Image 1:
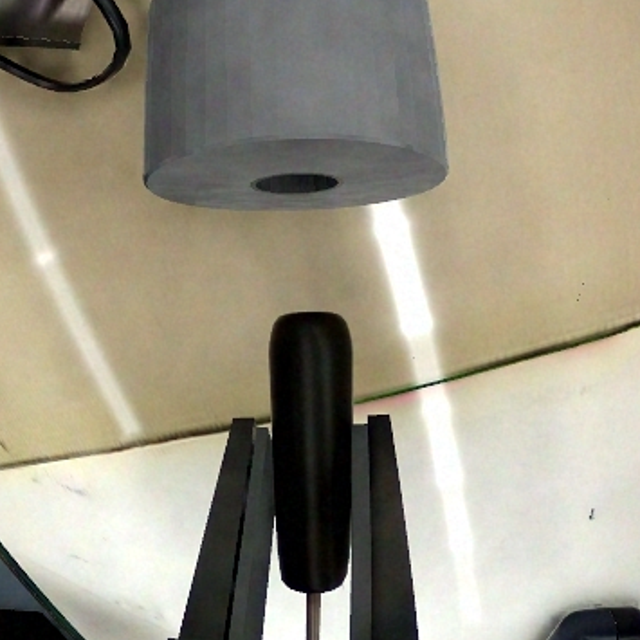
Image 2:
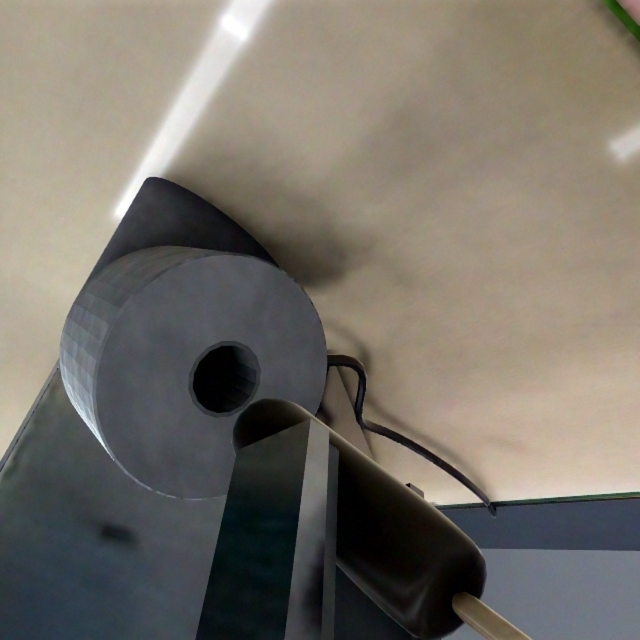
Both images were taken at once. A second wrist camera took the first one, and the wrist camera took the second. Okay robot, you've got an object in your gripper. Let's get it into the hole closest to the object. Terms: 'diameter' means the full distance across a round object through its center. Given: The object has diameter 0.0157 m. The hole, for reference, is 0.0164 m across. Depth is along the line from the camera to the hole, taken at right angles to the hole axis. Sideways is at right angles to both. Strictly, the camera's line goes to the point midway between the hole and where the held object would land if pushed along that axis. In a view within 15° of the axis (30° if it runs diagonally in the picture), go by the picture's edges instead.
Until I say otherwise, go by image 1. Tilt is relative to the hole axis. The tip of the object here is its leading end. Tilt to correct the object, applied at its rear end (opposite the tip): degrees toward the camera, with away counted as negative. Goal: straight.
-5°

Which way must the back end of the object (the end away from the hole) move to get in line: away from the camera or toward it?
Away from the camera

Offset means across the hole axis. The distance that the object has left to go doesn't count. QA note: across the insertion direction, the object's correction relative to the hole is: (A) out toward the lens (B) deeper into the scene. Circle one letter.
B

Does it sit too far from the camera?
No.
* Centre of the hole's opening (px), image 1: (296, 184)
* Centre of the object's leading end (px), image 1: (309, 313)
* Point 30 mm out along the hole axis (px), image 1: (302, 335)
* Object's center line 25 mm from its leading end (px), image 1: (312, 446)
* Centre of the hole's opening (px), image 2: (225, 379)
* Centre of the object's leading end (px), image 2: (260, 427)
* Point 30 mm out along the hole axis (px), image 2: (292, 415)
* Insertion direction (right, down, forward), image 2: [-0.57, -0.15, 0.81]
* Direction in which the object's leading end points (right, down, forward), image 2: [-0.52, -0.22, 0.83]
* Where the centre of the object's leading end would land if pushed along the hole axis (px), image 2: (207, 393)
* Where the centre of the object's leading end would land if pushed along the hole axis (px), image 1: (304, 177)
